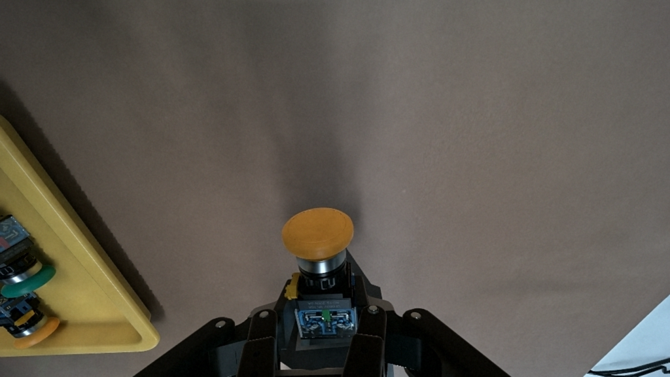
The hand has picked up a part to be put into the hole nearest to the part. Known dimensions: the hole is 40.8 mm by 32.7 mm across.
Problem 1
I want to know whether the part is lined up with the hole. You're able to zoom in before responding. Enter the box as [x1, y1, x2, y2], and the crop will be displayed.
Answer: [230, 177, 430, 377]
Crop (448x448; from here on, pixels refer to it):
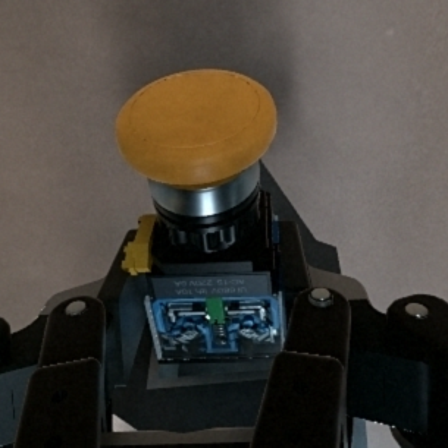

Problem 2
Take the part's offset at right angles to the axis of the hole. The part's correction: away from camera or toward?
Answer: Away from the camera.

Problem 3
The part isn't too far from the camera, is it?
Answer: No, it isn't.

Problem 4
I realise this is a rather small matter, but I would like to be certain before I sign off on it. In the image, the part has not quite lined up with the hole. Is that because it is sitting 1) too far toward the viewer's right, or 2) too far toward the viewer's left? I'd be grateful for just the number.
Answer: 2

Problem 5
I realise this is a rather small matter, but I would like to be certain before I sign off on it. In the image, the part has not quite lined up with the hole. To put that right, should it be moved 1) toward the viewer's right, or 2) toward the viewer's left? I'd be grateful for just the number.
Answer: 1

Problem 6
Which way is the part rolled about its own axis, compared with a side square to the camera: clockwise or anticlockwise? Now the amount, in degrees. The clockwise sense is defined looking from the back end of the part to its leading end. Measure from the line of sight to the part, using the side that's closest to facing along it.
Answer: 10 degrees clockwise

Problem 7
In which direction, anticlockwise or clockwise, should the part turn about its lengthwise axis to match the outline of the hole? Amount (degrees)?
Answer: 1 degree anticlockwise

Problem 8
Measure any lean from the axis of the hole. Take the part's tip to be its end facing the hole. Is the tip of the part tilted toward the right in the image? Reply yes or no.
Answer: no

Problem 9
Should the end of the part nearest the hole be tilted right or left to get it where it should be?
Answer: right

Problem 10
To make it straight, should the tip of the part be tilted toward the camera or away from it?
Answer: The tip should be tilted 3° away from the camera.

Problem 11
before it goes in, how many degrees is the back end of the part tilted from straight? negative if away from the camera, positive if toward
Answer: -3°

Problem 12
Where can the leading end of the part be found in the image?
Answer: (224,316)

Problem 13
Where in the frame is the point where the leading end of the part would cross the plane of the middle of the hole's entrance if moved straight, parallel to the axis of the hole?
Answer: (227,327)

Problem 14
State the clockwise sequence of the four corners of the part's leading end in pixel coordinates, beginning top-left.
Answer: (172,278), (282,275), (287,361), (158,364)

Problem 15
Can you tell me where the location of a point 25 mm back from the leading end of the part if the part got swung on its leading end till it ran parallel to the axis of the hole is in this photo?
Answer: (209,264)

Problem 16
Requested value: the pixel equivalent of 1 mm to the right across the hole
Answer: 3.3

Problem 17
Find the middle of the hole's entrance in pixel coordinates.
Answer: (228,317)

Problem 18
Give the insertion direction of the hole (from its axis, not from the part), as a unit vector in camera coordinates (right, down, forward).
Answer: [0.16, 0.86, 0.49]

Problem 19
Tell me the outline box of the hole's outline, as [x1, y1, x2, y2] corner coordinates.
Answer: [158, 264, 298, 378]

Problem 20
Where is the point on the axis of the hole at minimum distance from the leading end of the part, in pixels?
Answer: (225,306)
